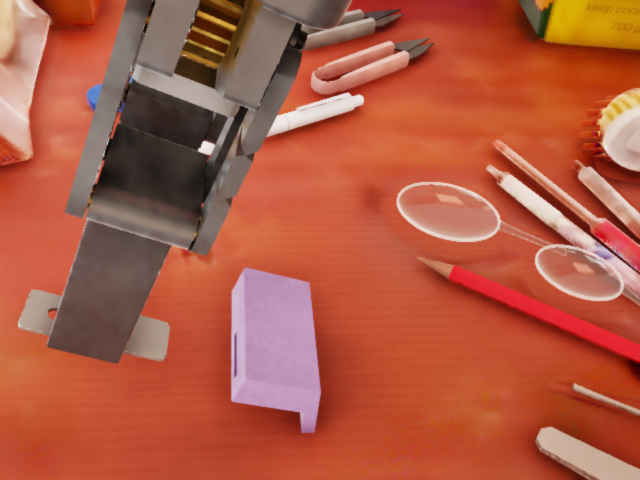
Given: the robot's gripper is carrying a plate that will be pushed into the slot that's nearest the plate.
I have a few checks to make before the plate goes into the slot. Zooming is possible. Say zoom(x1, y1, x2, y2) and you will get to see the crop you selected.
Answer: zoom(0, 100, 380, 480)
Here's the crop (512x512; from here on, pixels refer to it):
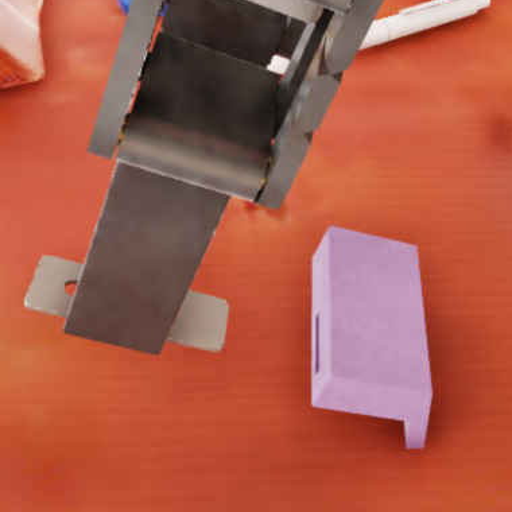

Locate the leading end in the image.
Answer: (226, 326)

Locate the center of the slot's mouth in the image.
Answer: (317, 342)

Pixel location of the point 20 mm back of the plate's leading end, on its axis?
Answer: (148, 307)

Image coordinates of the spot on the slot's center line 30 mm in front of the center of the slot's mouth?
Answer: (207, 322)

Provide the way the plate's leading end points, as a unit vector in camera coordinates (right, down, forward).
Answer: [0.91, 0.28, 0.32]

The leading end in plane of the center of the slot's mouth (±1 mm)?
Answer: No

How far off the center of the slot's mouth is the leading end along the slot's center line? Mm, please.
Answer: 26 mm

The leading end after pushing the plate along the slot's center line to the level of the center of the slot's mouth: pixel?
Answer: (320, 343)

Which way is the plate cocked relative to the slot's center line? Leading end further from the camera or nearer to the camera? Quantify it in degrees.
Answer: 1.6 degrees nearer

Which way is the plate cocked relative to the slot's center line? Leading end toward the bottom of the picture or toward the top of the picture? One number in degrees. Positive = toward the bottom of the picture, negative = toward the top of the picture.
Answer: 3.1

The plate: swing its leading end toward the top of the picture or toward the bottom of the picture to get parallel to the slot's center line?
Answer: Up

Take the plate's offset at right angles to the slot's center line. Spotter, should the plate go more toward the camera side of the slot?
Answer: No

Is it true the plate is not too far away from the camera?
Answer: Yes
